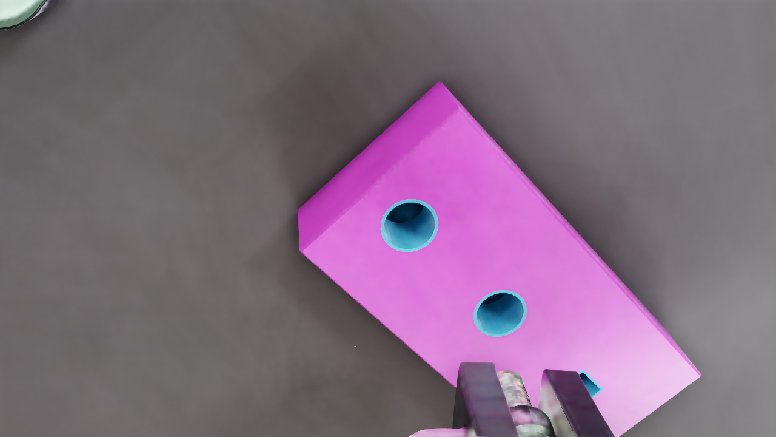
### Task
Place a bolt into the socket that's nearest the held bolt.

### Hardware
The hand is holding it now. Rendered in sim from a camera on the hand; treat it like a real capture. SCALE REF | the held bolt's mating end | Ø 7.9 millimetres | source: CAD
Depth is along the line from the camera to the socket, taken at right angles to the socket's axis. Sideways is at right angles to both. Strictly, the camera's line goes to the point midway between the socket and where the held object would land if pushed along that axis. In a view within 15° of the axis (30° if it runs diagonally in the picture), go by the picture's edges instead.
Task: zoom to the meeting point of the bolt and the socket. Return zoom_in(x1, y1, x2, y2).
zoom_in(380, 227, 590, 437)
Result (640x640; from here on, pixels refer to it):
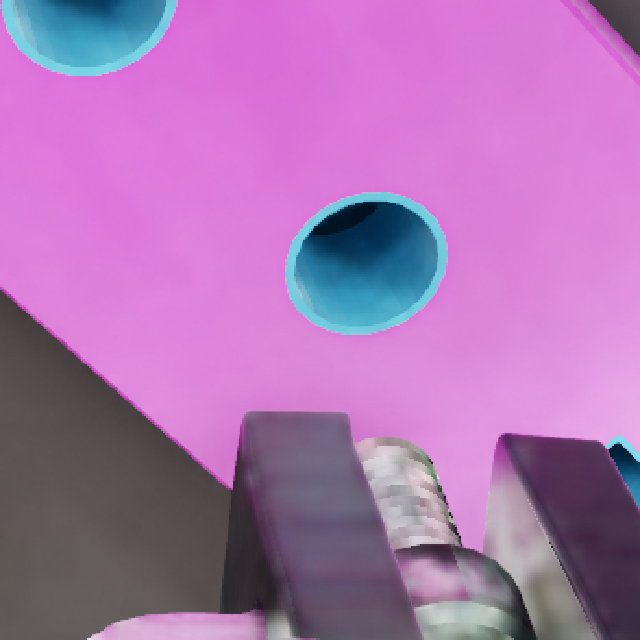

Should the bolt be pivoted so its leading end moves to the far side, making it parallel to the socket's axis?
no
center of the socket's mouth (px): (366, 264)
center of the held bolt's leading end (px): (381, 485)
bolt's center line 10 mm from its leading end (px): (407, 568)
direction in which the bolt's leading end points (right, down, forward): [-0.04, -0.36, 0.93]
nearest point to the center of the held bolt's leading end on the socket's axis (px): (456, 456)
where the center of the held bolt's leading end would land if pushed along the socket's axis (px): (300, 289)
